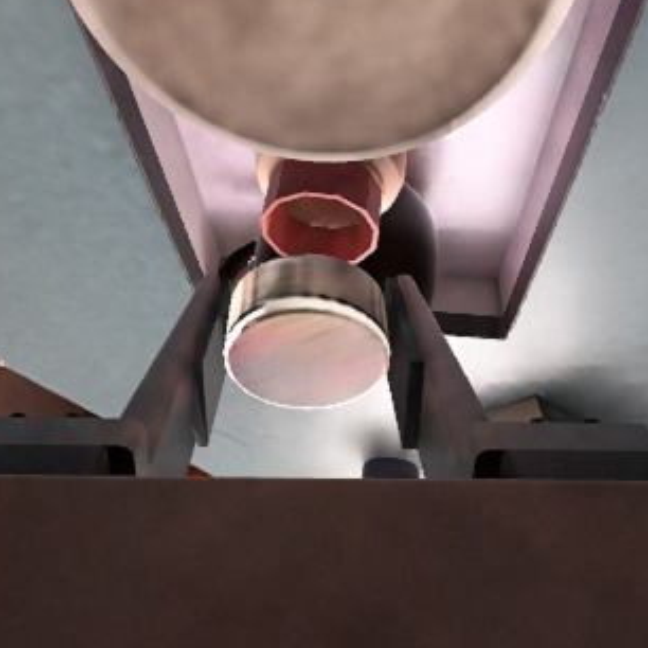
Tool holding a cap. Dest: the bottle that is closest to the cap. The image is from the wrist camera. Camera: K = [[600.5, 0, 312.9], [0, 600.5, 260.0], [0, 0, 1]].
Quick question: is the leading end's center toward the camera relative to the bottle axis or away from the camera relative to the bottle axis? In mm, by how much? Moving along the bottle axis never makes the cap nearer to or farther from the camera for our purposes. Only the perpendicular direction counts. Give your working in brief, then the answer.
Leading end at (308, 307), bottle at (318, 232)
Gap along the axis ≈ 26.0 mm
Pushed straight on, it lands at (320, 232)
Its miss has a component of 1.0 px toward the camera
Scale that way ≈ 2.11 px/mm
Offset = 1.0 / 2.11 = 0.5 mm
So: Toward, 0.5 mm
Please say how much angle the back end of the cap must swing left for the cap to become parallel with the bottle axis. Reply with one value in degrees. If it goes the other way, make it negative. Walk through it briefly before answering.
Leading end at (308, 307)
10 mm back along its center line: (307, 336)
If it were straight, that would be at (302, 340)
The difference has a component of 4.1 px right
At about 3.88 px/mm, that's 4.1 / 3.88 = 1.1 mm
Its back end leans asin(1.1 / 10) = 6° that way, so its leading end points left
So: 6
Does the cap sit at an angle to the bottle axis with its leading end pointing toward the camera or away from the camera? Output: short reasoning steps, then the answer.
If it were straight, the cap would be seen about 59° from end-on
It's seen about 48° from end-on
Its back end leans 59 - 48 = 11° toward the camera, so its leading end points away from the camera
So: Away
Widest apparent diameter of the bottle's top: 118 px
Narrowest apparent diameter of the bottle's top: 73 px
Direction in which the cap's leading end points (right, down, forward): [0.01, -0.69, 0.73]
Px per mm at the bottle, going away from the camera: 2.1
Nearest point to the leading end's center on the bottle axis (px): (306, 308)
